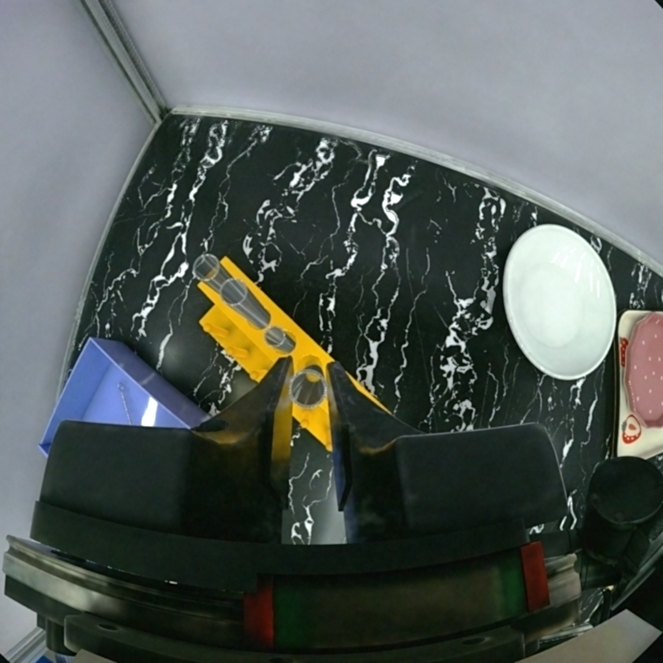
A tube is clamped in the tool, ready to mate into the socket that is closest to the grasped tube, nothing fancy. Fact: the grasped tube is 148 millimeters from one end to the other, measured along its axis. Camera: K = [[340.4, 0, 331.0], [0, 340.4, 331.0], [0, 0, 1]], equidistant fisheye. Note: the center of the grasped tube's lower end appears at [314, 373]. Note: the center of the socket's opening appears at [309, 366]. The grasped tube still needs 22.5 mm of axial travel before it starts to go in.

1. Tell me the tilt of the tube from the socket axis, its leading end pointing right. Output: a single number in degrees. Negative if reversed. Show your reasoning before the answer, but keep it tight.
Leading end at [314, 373]
50 mm back along its center line: [312, 376]
If it were straight, that would be at [313, 375]
The difference has a component of 0.2 px left
At about 1.48 px/mm, that's 0.2 / 1.48 = 0.1 mm
Its tail end leans asin(0.1 / 50) = 0° that way
=> 0
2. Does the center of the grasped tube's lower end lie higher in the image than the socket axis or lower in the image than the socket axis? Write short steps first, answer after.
Leading end at [314, 373], socket at [309, 366]
Gap along the axis ≈ 22.5 mm
Pushed straight in, it lands at [314, 372]
Its miss has a component of 6.0 px toward the bottom of the picture
Scale that way ≈ 1.13 px/mm
Offset = 6.0 / 1.13 = 5.3 mm
=> Lower
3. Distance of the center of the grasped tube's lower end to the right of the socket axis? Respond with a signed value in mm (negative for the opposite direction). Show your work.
Leading end at [314, 373], socket at [309, 366]
Gap along the axis ≈ 22.5 mm
Pushed straight in, it lands at [314, 372]
Its miss has a component of 4.7 px right
Scale that way ≈ 1.13 px/mm
Offset = 4.7 / 1.13 = 4.2 mm
=> 4.2
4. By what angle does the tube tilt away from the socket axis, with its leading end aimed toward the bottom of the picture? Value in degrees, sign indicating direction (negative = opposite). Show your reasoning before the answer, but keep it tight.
Leading end at [314, 373]
50 mm back along its center line: [312, 376]
If it were straight, that would be at [313, 375]
The difference has a component of 1.4 px toward the bottom of the picture
At about 1.48 px/mm, that's 1.4 / 1.48 = 0.9 mm
Its tail end leans asin(0.9 / 50) = 1° that way, so its leading end points toward the top of the picture
=> -1
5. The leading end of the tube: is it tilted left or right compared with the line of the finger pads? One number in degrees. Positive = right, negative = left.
0
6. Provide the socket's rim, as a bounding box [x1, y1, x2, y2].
[297, 354, 322, 379]
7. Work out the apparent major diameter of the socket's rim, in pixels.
25
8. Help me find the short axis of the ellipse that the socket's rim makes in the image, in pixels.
24
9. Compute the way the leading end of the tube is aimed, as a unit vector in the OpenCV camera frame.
[-0.03, 0.08, 1.00]
